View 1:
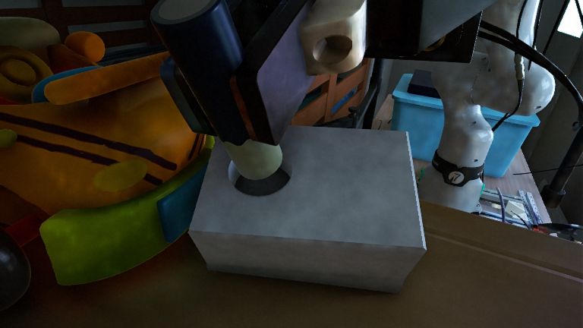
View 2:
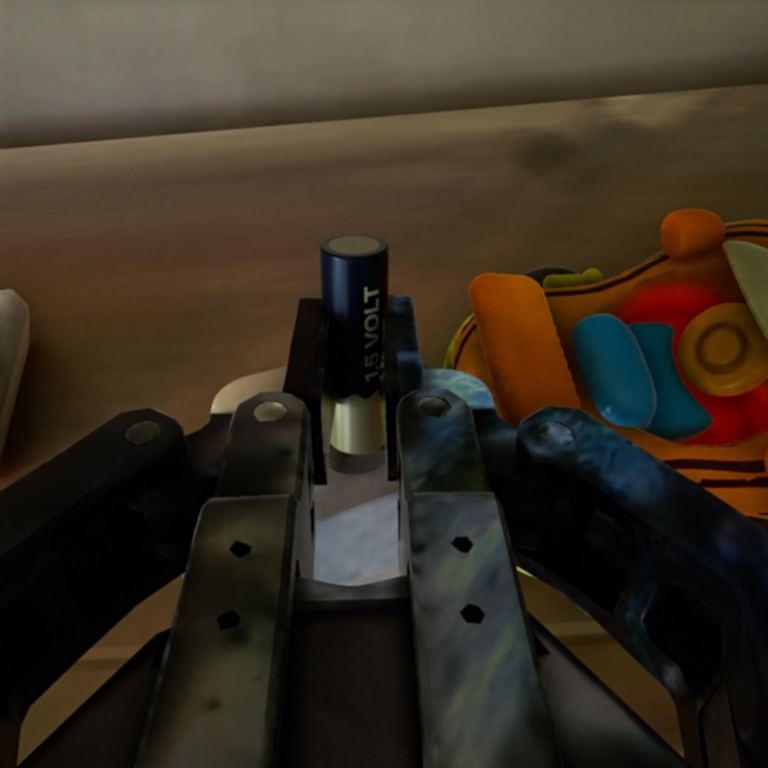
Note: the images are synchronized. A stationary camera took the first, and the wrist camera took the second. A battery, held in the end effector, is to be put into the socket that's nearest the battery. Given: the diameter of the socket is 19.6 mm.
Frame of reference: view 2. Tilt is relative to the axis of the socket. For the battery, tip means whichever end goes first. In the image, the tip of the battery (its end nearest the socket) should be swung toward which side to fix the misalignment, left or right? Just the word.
right

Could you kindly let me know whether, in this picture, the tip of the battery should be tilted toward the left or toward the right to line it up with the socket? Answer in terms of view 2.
The tip should be tilted toward the right.

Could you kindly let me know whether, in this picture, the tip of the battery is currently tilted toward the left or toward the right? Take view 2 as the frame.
The tip is tilted toward the left.

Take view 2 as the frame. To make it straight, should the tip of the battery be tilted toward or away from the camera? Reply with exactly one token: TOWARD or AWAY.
AWAY

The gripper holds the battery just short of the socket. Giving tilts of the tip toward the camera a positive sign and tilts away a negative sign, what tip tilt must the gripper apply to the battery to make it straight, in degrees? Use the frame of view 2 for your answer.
-3°

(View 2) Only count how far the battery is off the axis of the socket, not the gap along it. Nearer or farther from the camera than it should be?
nearer

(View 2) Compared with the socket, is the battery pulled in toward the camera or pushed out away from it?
Pulled in
